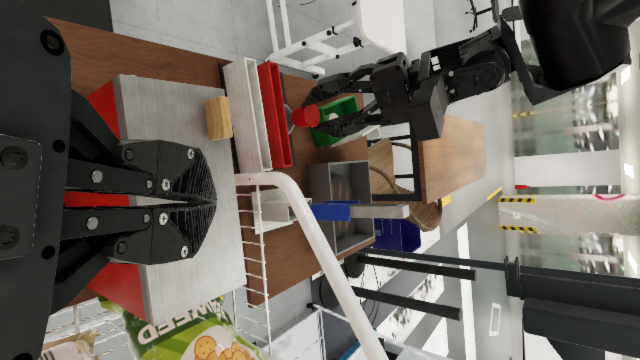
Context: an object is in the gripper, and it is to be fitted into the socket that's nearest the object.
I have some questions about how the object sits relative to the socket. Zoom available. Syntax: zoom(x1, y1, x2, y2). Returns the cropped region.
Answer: zoom(250, 60, 350, 160)
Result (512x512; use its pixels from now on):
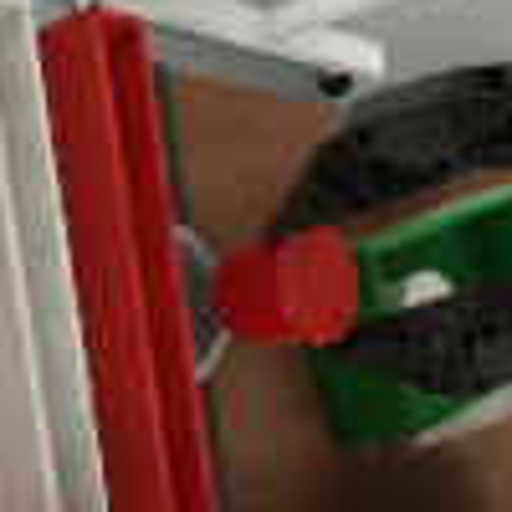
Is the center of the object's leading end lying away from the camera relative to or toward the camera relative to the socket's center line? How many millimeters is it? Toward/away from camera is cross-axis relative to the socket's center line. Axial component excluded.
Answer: Can't tell exactly from this view: somewhere between 5.0 mm toward and 7.0 mm away. A closer look or another angle would help.
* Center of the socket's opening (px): (175,302)
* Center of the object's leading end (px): (245,297)
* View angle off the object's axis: 47.6°
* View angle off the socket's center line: 46.4°
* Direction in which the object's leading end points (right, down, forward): [-0.77, 0.02, 0.64]
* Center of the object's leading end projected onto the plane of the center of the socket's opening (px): (181,311)
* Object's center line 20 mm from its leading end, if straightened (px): (290,286)
